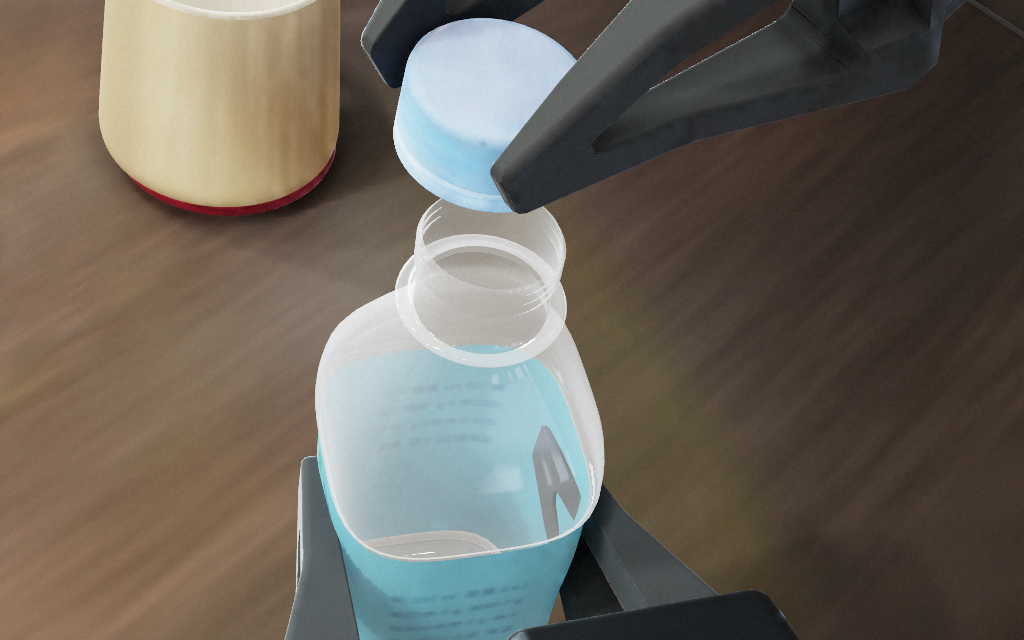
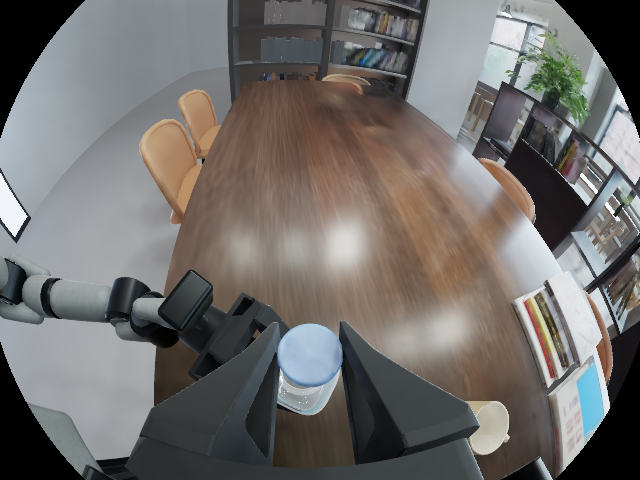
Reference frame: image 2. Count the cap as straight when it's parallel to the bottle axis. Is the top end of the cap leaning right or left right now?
Left
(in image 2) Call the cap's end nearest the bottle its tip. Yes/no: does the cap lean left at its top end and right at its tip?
yes
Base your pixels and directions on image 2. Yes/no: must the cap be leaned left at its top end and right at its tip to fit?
no
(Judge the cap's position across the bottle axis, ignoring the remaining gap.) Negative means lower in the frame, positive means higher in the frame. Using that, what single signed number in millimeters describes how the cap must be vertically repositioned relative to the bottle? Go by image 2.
-2.6 mm
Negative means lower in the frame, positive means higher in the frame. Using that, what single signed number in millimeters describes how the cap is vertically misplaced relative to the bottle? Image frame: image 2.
+2.6 mm
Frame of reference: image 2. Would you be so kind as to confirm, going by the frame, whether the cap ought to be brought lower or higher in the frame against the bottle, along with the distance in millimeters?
Lower, 2.6 mm
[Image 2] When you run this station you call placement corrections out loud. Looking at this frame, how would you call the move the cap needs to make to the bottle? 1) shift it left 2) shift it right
1
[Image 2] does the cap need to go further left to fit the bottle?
yes
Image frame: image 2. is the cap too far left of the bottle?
no
